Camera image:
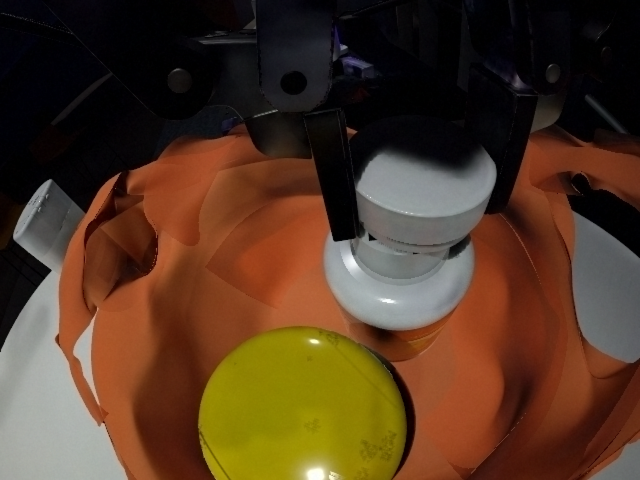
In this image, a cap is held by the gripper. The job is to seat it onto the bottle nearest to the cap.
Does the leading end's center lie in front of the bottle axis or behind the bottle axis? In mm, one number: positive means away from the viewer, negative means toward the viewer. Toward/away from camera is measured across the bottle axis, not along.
2
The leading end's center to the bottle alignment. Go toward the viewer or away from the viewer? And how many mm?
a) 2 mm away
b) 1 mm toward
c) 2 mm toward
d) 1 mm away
c
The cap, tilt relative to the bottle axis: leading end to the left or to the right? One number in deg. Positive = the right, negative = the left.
-1
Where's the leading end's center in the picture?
(416, 198)
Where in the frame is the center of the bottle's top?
(401, 207)
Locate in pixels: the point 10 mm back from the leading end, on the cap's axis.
(418, 173)
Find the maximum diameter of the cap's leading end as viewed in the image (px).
123
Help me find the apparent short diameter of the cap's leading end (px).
93
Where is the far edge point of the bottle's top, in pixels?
(404, 170)
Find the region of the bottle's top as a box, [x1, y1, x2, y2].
[346, 170, 456, 254]
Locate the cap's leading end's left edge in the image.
(354, 194)
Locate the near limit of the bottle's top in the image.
(396, 255)
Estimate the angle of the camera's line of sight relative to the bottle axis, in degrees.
41
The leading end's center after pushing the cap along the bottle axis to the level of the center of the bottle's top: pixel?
(415, 202)
